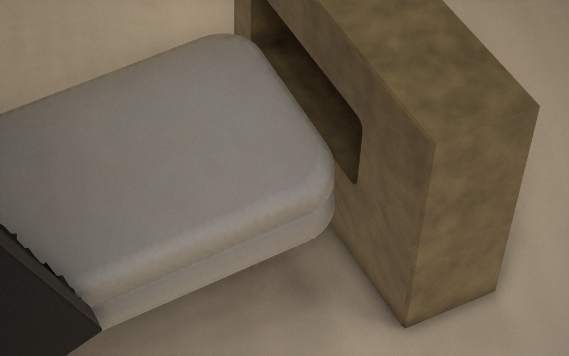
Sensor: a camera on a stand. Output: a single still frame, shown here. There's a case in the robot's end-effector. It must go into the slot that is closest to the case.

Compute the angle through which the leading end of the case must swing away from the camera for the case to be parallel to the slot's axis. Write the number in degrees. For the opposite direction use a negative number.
4.6
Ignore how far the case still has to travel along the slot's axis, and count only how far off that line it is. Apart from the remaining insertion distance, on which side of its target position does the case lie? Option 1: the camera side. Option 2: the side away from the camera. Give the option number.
1
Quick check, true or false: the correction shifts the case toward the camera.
False
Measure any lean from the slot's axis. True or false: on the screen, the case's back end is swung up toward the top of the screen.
False
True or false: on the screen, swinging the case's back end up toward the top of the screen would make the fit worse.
False
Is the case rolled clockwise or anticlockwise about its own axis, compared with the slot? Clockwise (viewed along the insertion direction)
Clockwise
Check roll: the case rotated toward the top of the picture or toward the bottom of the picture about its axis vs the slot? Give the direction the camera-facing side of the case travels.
Down
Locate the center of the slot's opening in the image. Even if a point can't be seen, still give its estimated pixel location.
[302, 81]
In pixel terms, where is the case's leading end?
[295, 119]
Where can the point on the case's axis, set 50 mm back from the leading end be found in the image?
[99, 198]
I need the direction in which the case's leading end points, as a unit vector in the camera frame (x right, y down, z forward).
[0.89, -0.37, 0.26]
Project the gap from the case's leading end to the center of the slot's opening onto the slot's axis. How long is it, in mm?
12 mm
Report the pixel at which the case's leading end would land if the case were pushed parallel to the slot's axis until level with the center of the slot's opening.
[337, 104]
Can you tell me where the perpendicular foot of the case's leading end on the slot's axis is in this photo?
[261, 95]
